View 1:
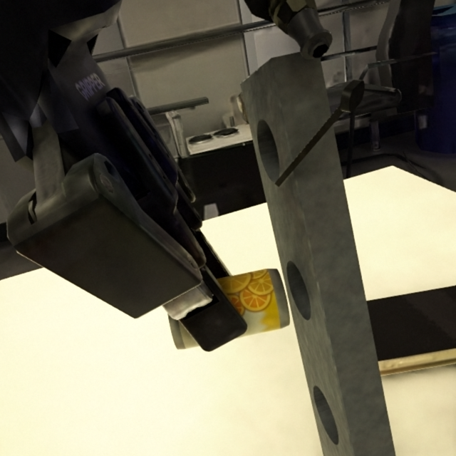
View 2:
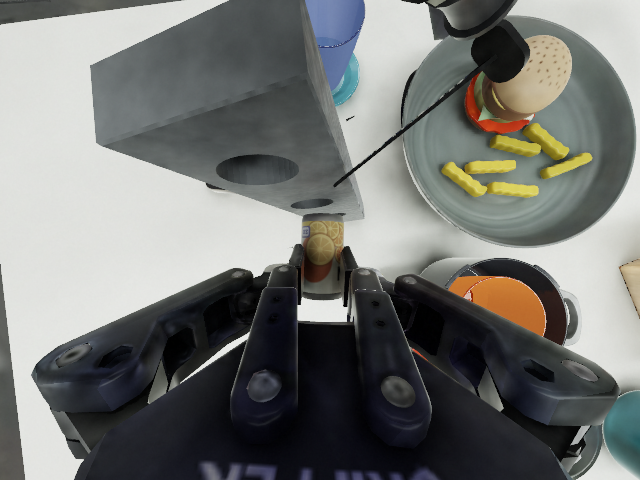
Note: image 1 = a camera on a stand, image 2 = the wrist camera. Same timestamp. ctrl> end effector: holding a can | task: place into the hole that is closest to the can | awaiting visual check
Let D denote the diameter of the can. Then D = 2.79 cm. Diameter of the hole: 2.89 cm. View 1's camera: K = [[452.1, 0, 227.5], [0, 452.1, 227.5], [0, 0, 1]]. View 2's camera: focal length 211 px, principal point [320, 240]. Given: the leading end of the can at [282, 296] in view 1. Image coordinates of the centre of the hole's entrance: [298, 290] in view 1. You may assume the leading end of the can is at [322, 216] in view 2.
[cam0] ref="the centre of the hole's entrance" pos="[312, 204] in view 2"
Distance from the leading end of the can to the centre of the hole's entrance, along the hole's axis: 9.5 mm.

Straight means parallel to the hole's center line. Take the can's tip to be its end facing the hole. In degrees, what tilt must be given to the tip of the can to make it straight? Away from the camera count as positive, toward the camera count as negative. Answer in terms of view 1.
+6°

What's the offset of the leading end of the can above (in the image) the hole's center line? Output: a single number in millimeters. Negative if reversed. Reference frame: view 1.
-0.7

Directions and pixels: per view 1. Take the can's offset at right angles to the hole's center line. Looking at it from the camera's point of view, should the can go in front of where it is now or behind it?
behind

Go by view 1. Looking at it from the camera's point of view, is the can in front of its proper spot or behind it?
front
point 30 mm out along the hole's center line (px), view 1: [237, 308]
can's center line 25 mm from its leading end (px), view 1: [228, 307]
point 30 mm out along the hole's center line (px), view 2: [317, 248]
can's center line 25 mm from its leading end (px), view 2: [322, 255]
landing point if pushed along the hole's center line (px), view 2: [321, 202]
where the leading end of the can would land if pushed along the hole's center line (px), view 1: [302, 290]
